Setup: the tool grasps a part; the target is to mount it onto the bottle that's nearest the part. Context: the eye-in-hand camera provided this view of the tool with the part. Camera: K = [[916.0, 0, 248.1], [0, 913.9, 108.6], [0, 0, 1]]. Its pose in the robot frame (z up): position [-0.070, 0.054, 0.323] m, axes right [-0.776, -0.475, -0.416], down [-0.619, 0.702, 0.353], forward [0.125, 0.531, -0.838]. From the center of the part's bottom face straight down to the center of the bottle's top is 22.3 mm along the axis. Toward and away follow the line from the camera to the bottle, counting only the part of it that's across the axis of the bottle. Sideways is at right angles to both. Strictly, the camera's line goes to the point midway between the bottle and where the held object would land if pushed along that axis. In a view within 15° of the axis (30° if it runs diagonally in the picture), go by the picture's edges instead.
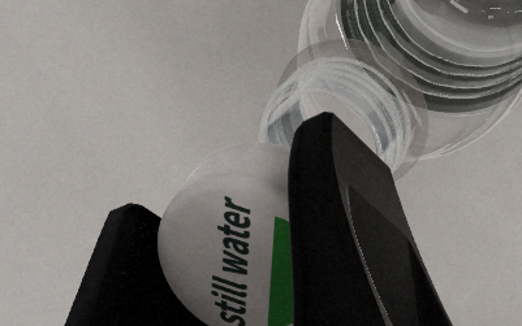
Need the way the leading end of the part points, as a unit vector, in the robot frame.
[0.11, 0.03, -0.99]
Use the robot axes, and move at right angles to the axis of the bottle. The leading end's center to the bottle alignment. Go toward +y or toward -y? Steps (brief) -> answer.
Move to the right ≈ -2.4 mm, along [-1.00, 0.06, 0.00]
Move away from the viewer ≈ -4.0 mm, along [0.06, 1.00, 0.00]
y: -2.4 × 0.06 + -4.0 × 1.0 = -4.1 mm
Answer: -y
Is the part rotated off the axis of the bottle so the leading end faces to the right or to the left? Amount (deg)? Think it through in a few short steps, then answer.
Leading end at (268, 226)
10 mm back along its center line: (249, 258)
If it were straight, that would be at (243, 255)
The difference has a component of 6.8 px to the right
At about 6.37 px/mm, that's 6.8 / 6.37 = 1.1 mm
Its tail end leans asin(1.1 / 10) = 6° that way, so its leading end points to the left
Answer: Left, 6 deg
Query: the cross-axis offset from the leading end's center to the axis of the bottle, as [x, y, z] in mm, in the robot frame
[2.1, -4.1, 0.0]
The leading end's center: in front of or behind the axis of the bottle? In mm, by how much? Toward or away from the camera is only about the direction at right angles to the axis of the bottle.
Behind, 4.0 mm
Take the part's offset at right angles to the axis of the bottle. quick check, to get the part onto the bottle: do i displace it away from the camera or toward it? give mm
toward the camera, 4.0 mm
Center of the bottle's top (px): (318, 149)
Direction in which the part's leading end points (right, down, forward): [0.32, -0.40, 0.86]
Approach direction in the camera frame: [0.42, -0.35, 0.84]
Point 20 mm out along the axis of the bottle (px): (275, 196)
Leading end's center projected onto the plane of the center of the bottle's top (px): (315, 171)
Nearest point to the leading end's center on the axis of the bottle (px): (270, 202)
